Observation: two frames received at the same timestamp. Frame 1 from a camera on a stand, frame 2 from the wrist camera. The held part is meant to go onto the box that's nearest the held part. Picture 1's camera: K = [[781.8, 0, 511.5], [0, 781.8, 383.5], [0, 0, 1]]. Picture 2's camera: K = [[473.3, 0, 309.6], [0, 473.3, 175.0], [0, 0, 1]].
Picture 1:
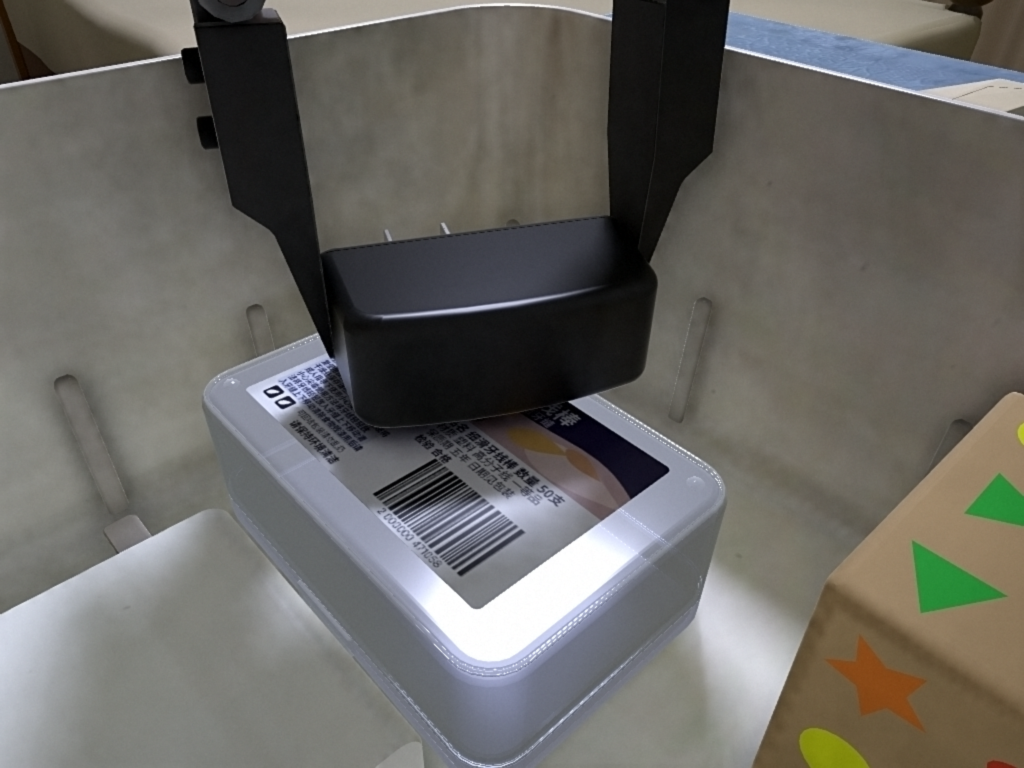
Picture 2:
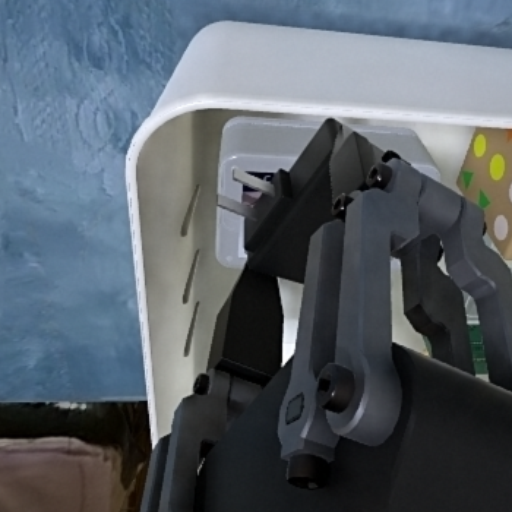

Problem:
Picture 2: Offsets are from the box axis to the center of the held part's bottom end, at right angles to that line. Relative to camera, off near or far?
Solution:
Near

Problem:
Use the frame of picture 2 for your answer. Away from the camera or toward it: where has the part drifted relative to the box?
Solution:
Toward it

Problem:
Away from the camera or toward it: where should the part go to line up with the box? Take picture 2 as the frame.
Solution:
Away from it

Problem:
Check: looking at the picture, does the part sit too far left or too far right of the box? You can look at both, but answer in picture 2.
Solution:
Too far left

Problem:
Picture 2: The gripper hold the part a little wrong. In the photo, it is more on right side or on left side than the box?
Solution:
Left side

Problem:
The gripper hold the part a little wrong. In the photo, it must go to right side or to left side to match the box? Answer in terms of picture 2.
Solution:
Right side
